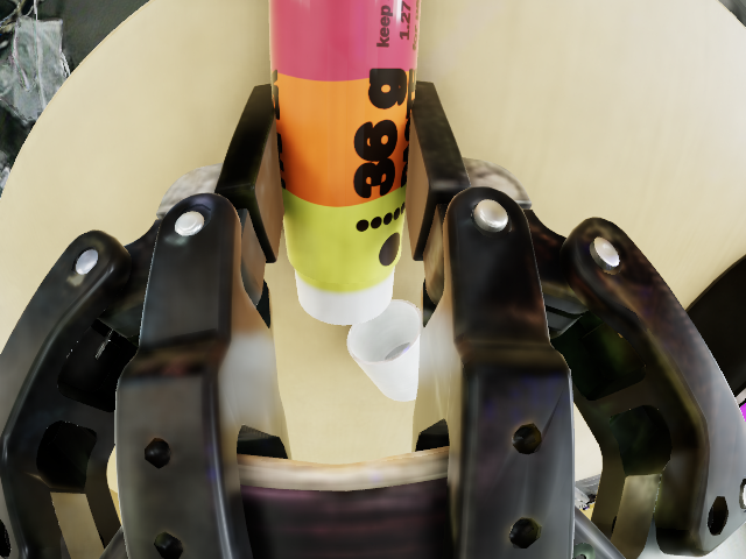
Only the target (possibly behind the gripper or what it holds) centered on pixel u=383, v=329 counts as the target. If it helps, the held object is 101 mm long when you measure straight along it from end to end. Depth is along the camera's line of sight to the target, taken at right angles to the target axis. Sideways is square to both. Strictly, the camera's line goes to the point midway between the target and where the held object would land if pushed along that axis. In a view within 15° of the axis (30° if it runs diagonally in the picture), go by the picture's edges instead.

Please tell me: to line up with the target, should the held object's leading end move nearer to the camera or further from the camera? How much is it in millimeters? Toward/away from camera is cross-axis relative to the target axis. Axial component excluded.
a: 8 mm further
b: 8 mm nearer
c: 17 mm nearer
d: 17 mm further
a
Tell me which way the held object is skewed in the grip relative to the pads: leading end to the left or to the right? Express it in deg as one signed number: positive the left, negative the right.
1
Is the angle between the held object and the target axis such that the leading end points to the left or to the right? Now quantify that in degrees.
left, 24°
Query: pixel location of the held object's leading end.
(345, 291)
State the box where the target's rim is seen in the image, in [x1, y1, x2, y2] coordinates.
[349, 301, 418, 362]
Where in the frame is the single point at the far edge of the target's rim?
(369, 309)
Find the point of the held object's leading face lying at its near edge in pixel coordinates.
(361, 323)
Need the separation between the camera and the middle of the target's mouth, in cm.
12.3 cm
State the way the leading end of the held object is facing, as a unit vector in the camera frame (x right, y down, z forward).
[-0.03, 0.78, 0.63]
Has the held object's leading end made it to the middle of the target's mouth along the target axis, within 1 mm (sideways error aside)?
no
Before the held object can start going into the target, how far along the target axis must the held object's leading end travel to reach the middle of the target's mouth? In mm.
29 mm
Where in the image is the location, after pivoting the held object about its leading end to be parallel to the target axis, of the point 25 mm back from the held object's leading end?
(298, 223)
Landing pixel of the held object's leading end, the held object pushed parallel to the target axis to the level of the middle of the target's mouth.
(385, 349)
